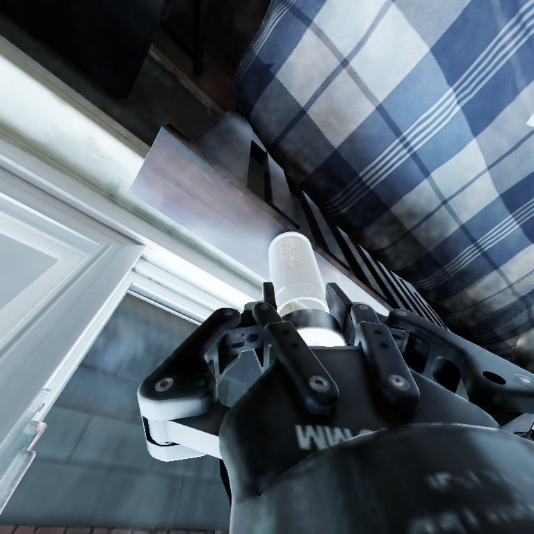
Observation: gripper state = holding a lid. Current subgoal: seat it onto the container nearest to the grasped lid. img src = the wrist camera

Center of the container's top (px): [302, 315]
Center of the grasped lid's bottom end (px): [304, 332]
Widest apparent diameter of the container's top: 54 px
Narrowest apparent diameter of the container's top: 35 px
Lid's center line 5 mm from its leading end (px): [306, 339]
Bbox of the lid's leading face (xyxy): [270, 308, 339, 352]
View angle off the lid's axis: 53 deg
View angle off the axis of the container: 50 deg
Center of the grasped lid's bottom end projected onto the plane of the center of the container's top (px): [300, 311]
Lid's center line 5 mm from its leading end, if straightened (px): [306, 339]
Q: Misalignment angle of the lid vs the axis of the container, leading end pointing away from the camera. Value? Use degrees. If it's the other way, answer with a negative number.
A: 1
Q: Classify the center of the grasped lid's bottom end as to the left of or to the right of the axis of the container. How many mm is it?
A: Left, 0.3 mm
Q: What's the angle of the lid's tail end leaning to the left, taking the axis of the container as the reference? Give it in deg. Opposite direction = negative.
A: 0
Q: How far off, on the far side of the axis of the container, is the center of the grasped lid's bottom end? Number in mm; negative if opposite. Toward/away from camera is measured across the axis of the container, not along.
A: -4.8
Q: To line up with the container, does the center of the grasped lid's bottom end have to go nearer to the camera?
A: No
